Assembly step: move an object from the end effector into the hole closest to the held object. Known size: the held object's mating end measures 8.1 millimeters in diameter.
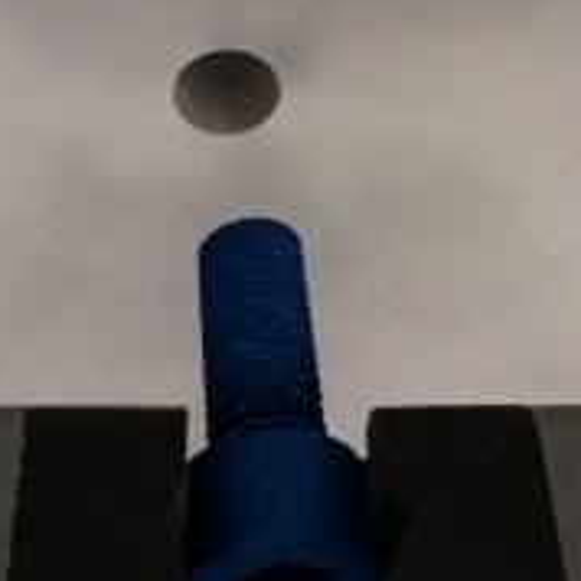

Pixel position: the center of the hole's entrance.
(226, 94)
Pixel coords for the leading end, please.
(249, 250)
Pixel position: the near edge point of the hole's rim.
(222, 52)
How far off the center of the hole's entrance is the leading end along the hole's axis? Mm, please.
15 mm
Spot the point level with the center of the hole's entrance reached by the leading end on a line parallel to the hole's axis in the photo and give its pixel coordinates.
(236, 122)
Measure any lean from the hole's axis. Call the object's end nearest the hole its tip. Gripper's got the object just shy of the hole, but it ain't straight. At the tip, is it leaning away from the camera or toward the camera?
Toward
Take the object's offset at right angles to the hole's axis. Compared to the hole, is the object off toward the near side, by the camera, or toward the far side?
Toward the far side, 3 mm.
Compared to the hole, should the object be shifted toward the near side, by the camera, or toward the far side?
Toward the near side, 3 mm.
